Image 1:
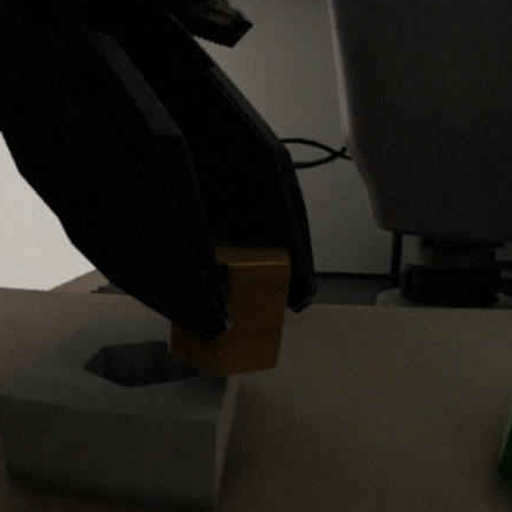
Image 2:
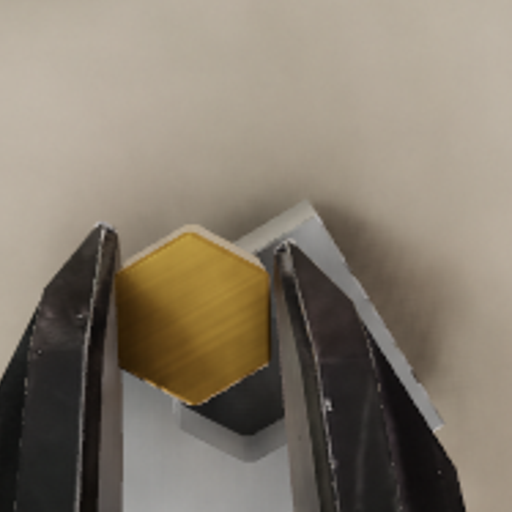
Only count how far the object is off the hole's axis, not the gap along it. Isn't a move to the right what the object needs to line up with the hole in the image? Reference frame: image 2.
Yes

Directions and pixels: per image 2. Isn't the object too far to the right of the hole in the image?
No

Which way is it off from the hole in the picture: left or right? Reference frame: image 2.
Left

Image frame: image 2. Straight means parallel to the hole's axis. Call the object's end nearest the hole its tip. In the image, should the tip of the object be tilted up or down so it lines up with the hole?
up

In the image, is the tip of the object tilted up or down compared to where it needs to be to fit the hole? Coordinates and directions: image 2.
down

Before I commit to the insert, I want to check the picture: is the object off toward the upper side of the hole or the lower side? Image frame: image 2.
It's off toward the upper side in the picture.

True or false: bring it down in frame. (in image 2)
True

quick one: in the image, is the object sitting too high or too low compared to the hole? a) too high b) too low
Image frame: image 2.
a
